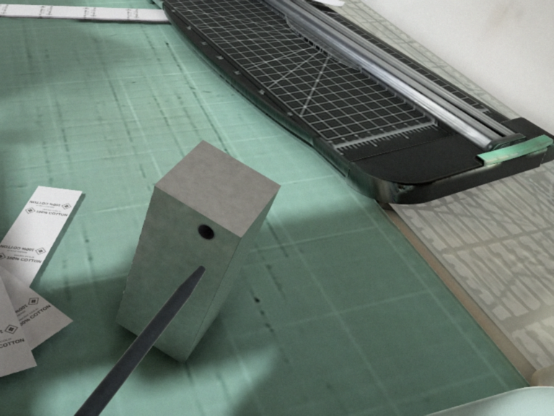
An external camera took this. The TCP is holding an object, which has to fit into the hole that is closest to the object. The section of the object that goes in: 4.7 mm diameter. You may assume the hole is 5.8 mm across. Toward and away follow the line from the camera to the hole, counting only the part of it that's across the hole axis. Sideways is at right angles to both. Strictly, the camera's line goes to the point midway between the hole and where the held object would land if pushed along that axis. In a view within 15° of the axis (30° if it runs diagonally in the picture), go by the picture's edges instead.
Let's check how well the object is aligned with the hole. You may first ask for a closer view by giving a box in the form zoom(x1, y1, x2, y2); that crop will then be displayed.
zoom(130, 200, 270, 340)
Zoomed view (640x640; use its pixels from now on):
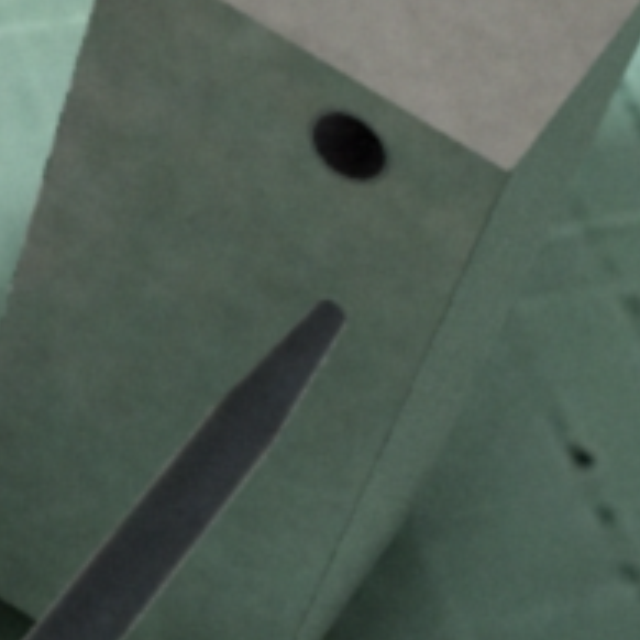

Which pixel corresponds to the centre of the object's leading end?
[330, 314]

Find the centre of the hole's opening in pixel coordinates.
[348, 146]

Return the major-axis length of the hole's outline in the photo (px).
82 px

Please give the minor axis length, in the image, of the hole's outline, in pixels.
55 px

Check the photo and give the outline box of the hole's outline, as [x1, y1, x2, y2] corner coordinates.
[313, 112, 385, 180]

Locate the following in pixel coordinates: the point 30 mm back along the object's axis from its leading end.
[93, 616]

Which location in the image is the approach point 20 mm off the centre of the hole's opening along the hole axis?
[205, 315]

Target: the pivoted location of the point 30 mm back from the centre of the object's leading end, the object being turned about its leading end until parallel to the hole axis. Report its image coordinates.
[92, 613]

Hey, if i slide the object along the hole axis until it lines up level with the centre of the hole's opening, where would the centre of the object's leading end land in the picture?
[414, 208]

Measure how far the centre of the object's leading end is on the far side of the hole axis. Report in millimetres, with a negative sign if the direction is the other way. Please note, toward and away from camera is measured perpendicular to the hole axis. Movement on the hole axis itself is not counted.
+0.7

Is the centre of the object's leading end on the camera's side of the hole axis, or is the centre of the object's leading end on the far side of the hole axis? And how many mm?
Far side, 0.7 mm
